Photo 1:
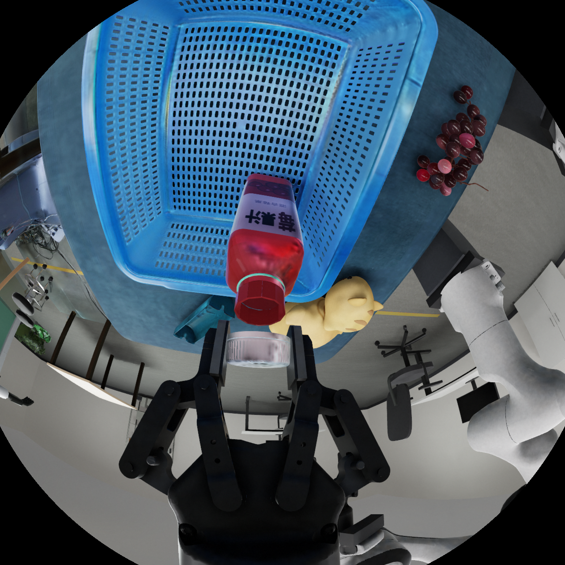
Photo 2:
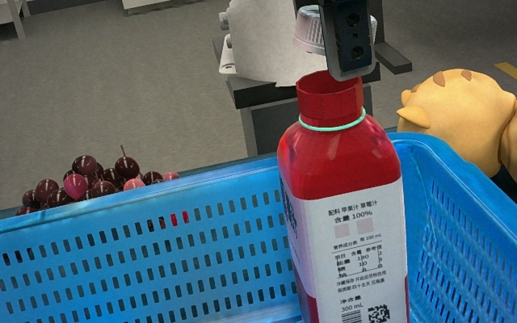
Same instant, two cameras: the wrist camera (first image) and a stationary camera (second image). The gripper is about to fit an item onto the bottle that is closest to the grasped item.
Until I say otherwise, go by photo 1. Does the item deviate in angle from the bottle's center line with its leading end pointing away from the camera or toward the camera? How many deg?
Toward, 15.6 degrees
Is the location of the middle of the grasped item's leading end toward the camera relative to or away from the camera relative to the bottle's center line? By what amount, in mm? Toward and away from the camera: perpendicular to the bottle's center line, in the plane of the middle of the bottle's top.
Away, 4.1 mm
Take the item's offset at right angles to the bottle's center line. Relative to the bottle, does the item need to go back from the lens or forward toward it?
Forward toward the lens, 4.1 mm.
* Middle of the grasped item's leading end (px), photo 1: x=258, y=339
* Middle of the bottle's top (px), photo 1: x=259, y=312
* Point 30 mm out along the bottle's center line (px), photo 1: x=258, y=354
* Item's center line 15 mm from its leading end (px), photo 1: x=257, y=362
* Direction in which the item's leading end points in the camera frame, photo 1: [0.01, -0.89, 0.46]
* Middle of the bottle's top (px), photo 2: x=328, y=81
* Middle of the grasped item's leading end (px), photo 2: x=332, y=46
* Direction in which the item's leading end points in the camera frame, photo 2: [-0.12, 0.91, 0.40]
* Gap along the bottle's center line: 17.7 mm
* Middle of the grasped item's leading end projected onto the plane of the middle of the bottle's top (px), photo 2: x=335, y=79
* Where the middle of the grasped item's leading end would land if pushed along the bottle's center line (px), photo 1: x=259, y=315
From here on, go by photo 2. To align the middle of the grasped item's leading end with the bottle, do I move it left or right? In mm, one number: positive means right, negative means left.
-3.8
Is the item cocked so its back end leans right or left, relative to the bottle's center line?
Right
